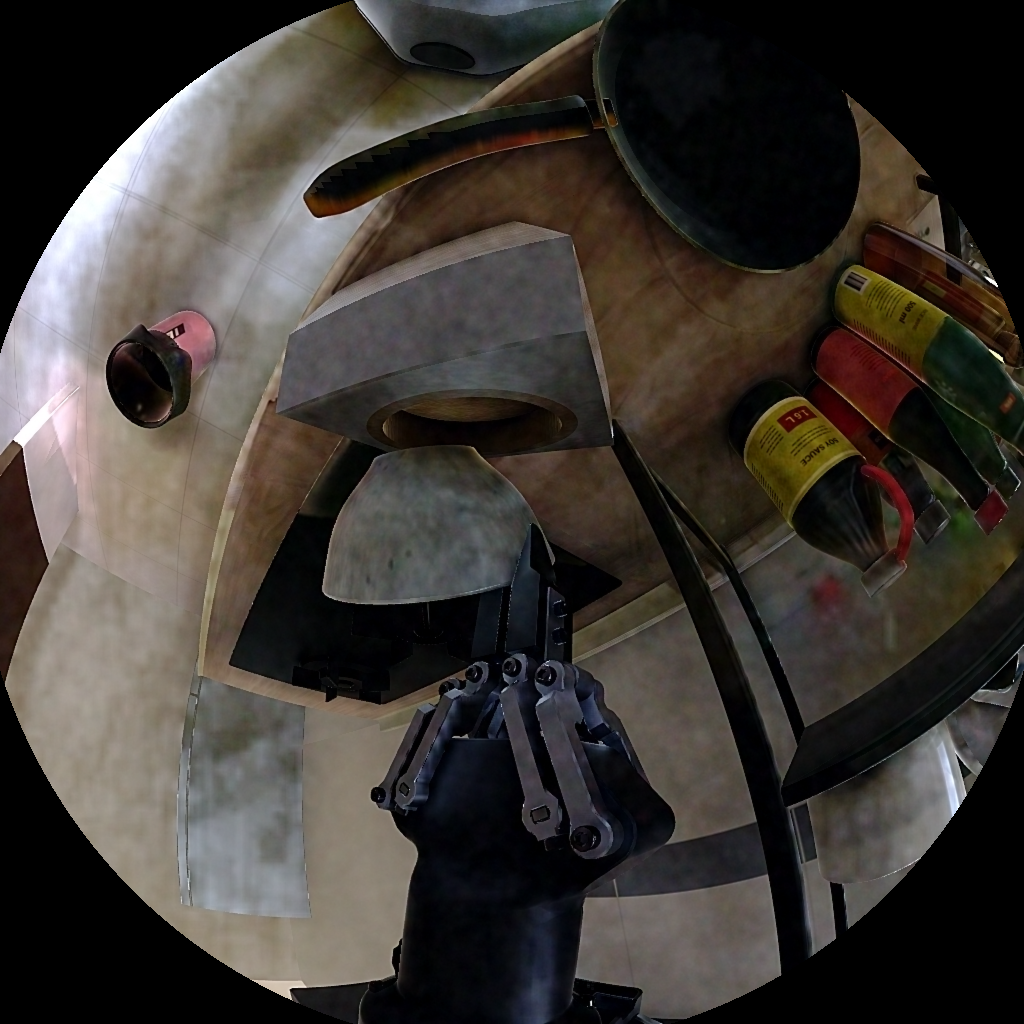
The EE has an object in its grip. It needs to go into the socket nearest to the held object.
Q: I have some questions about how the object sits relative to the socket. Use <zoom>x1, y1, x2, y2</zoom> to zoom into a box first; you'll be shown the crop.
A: <zoom>100, 240, 630, 770</zoom>
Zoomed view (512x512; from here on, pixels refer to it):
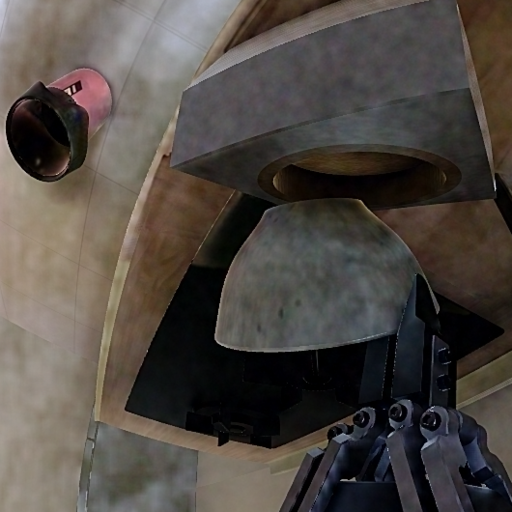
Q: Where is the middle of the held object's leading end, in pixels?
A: [313, 207]
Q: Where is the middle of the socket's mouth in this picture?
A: [359, 184]
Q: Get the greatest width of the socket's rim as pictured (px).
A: 172
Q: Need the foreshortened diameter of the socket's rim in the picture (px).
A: 53
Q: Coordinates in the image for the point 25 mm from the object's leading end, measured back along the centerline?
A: [318, 257]
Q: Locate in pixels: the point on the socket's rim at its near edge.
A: [366, 151]
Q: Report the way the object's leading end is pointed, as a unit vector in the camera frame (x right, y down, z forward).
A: [-0.12, -0.99, -0.03]
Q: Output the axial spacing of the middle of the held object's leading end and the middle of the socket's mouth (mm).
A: 12.1
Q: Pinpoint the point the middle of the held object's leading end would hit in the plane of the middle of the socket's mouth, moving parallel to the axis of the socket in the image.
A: [313, 184]
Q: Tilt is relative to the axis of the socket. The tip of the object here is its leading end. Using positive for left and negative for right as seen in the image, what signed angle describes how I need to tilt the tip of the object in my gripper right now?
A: -6°
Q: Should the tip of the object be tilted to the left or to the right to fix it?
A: The tip should be tilted to the right.
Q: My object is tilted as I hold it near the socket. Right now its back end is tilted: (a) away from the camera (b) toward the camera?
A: a
